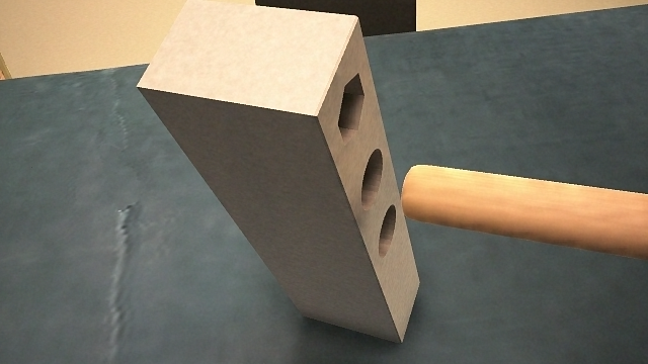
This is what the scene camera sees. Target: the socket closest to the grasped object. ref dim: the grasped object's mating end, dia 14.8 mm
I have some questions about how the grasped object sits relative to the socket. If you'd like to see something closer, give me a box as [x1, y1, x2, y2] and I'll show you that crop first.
[260, 0, 620, 360]
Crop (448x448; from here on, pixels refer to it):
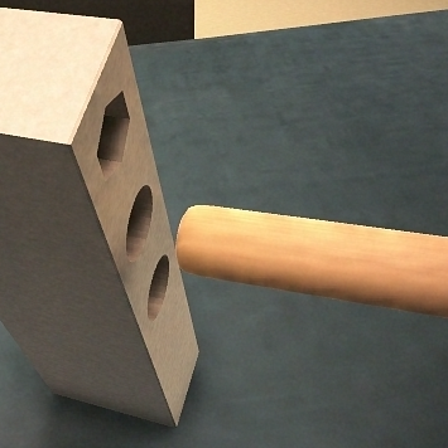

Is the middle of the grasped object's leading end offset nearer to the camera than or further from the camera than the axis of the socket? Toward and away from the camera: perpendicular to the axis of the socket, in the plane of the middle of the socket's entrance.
nearer

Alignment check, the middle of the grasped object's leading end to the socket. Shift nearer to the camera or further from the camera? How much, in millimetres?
further, 3 mm

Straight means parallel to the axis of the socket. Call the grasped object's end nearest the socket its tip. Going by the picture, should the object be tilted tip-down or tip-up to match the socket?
tip-up

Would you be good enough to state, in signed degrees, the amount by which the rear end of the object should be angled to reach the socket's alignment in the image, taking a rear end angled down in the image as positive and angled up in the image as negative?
+3°

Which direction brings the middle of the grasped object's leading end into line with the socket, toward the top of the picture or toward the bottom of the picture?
up

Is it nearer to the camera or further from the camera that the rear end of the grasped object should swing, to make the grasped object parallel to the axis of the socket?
further

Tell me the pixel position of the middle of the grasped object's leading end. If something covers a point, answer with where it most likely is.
[183, 237]

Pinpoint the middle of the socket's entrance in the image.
[139, 223]

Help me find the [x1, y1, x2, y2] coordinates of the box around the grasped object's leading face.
[173, 205, 193, 270]

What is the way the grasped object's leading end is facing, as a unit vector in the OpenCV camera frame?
[-0.91, -0.14, 0.39]

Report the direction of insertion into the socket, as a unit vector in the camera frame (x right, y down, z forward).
[-0.92, -0.19, 0.35]

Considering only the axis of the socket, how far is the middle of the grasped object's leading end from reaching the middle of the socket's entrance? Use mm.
11 mm

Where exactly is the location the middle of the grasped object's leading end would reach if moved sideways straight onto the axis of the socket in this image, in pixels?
[188, 233]

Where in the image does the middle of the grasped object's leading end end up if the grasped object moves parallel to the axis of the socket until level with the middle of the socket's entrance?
[134, 228]
